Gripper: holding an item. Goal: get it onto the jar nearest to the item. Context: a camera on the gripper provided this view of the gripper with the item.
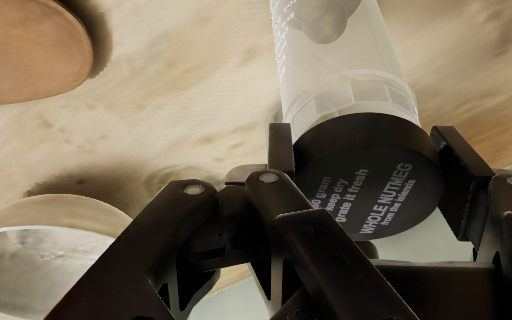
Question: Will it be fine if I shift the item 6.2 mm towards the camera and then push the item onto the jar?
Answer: No. Tilt the item's tail end 6 degrees right and 4 degrees away from the camera, pivoting on its leading end. Then make that move, and slide it straight on.
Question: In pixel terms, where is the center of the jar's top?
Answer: (355, 149)
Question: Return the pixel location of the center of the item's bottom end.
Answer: (359, 167)
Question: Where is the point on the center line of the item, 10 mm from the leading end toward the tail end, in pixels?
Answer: (362, 190)
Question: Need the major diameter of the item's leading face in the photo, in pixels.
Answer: 152
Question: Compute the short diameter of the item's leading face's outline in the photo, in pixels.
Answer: 99
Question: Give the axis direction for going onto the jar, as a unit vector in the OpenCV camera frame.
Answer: [-0.07, -0.76, 0.64]
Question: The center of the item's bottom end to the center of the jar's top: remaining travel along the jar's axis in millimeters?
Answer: 2.9 mm
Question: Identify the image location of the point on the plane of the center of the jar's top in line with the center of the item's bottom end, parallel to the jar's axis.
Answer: (357, 160)
